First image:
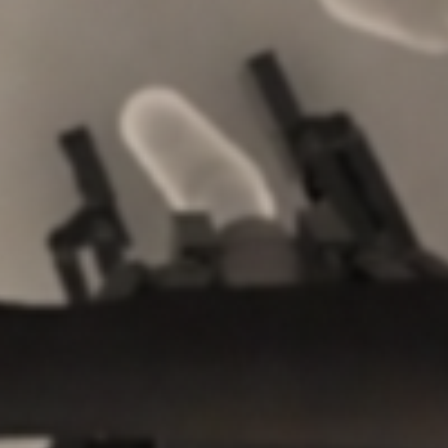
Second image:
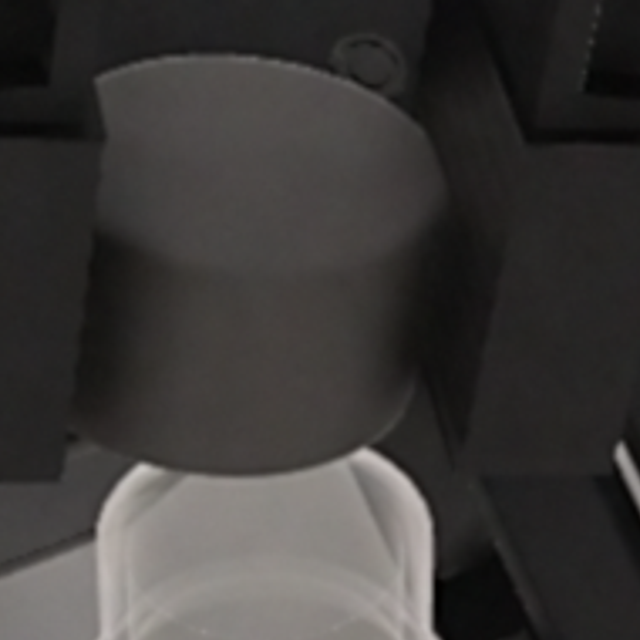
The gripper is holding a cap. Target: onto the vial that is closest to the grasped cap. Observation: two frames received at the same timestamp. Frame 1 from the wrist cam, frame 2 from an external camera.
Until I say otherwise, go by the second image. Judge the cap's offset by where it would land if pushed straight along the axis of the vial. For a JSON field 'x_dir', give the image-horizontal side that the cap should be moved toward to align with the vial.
right
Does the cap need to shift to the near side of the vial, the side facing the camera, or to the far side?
near
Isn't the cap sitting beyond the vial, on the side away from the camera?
Yes
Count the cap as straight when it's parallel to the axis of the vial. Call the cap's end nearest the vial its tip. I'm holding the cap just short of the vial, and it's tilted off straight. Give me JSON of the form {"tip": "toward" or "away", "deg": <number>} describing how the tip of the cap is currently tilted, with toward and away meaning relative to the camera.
{"tip": "toward", "deg": 4}
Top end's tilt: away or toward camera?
away
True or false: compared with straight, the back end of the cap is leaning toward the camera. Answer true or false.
false
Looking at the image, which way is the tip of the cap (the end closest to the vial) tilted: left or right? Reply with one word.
left
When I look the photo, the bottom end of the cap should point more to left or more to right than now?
right
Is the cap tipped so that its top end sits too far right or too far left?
right
